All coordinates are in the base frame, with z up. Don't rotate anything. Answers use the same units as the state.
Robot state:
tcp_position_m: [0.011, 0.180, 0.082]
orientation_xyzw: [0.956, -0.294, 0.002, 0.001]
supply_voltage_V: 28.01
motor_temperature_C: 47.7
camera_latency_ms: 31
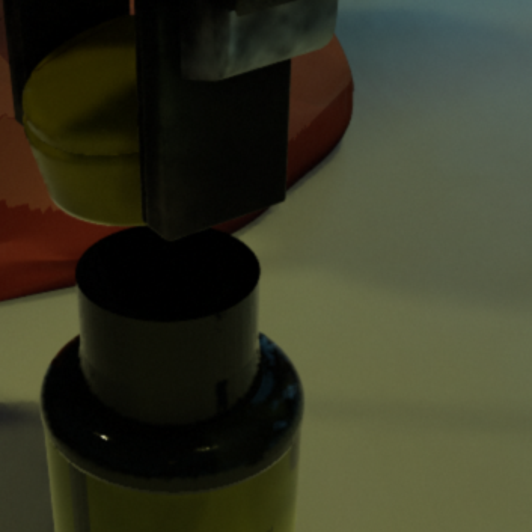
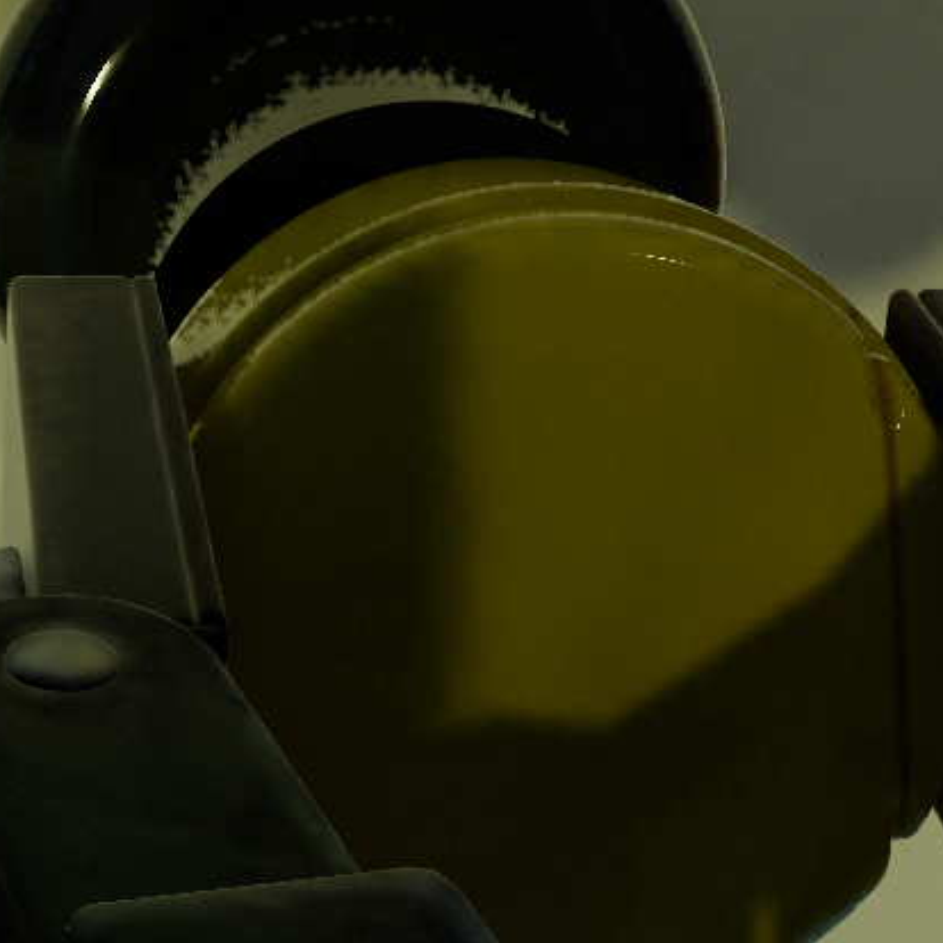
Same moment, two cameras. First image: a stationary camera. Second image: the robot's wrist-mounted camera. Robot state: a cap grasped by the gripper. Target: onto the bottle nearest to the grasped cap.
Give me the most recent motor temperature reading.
47.7 C
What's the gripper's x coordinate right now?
0.011 m
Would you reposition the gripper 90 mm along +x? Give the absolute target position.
[0.101, 0.180, 0.082]
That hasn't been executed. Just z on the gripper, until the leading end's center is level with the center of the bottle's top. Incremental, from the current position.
[0.000, 0.000, -0.023]
